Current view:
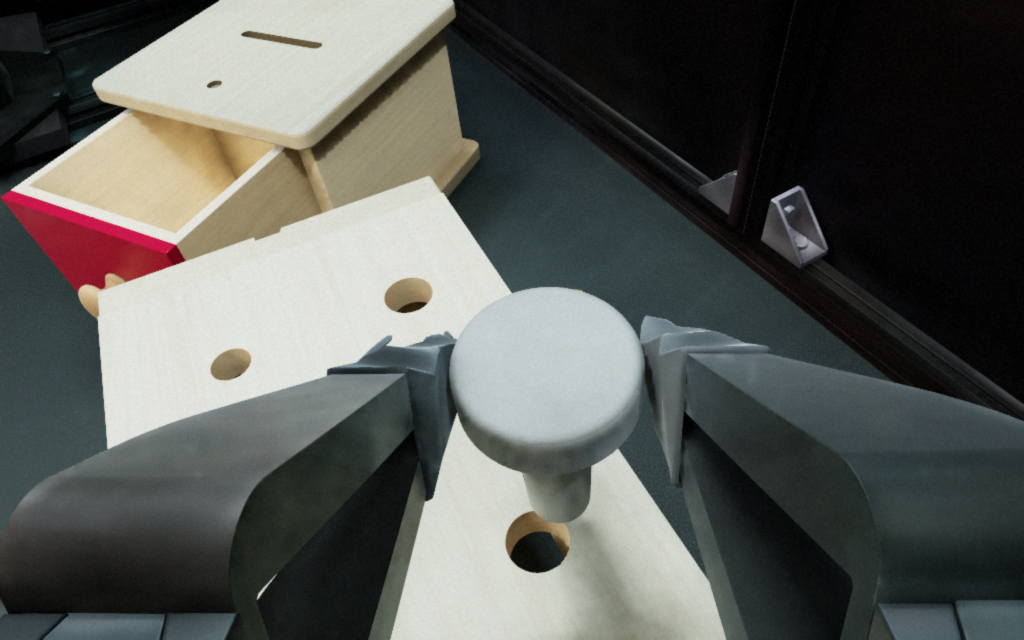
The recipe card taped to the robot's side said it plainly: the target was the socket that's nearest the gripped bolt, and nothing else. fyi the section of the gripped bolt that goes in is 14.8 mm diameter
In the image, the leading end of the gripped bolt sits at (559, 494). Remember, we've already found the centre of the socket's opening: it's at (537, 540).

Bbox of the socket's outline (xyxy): [505, 510, 570, 572]
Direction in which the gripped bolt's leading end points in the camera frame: [0.10, 0.62, 0.78]
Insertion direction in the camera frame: [0.09, 0.66, 0.75]
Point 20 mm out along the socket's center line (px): (532, 502)
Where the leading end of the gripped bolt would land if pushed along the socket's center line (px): (561, 517)
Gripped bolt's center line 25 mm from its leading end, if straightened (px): (555, 436)
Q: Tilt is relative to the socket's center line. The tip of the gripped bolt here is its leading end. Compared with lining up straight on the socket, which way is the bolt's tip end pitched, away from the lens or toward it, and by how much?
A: Away from the lens, 3°
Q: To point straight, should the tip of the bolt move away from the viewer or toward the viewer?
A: toward
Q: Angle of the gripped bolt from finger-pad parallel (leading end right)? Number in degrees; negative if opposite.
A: 2
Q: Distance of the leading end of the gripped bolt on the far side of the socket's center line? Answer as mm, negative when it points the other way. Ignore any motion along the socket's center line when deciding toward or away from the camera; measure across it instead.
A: 5.3
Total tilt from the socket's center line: 3°
